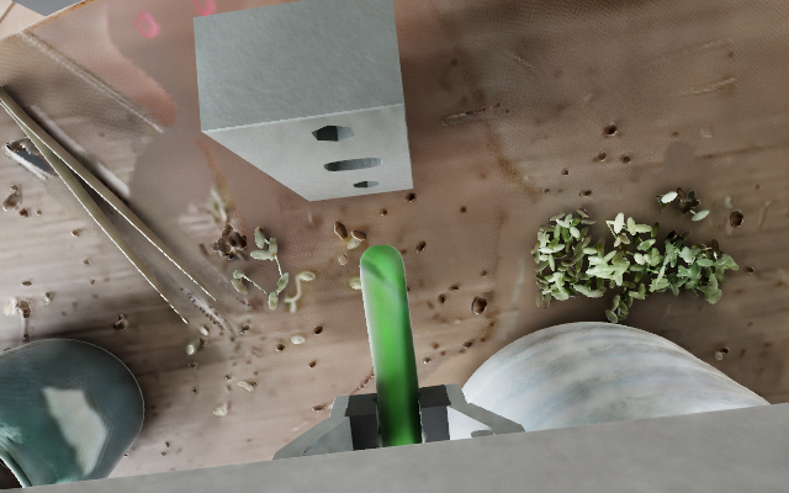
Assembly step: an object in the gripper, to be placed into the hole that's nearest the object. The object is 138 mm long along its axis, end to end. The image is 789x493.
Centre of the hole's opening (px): (353, 164)
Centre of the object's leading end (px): (379, 245)
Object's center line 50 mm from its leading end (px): (395, 392)
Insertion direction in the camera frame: [-0.11, -0.99, 0.08]
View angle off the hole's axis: 73.3°
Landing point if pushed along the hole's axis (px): (370, 159)
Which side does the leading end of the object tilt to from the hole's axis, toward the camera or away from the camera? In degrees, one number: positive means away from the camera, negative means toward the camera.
0.5
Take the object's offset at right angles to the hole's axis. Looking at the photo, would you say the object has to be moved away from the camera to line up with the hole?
Yes
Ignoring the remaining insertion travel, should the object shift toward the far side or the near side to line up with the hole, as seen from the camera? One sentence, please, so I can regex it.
It should shift toward the far side.
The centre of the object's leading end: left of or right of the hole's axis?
Right
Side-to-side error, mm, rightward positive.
6 mm
